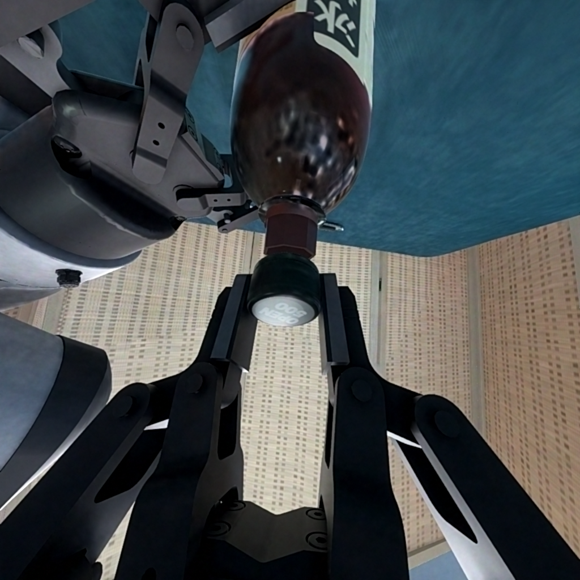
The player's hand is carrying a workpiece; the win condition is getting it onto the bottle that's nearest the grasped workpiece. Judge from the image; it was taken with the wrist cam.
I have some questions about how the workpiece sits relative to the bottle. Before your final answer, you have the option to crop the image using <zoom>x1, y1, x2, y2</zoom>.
<zoom>230, 220, 330, 320</zoom>
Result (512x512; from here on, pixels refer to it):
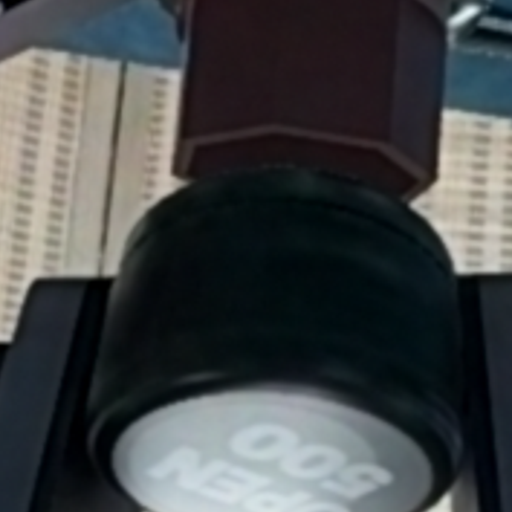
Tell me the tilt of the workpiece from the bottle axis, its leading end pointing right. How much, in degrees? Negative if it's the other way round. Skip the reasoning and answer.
-0.3
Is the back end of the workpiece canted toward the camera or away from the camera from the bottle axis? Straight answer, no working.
Toward
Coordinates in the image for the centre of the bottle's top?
(301, 178)
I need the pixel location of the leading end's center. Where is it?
(288, 288)
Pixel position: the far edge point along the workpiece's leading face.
(281, 379)
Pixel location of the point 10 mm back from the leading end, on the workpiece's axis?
(281, 381)
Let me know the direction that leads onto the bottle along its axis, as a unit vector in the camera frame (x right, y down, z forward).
[0.08, -0.99, 0.13]
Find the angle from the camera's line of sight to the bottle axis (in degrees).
71.3
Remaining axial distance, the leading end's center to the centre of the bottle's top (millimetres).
10.2 mm
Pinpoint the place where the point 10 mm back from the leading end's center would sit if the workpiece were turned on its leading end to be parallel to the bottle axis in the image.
(279, 399)
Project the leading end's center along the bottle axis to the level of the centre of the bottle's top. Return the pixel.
(297, 177)
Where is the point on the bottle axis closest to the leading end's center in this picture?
(292, 288)
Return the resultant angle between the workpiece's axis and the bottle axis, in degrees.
27.5
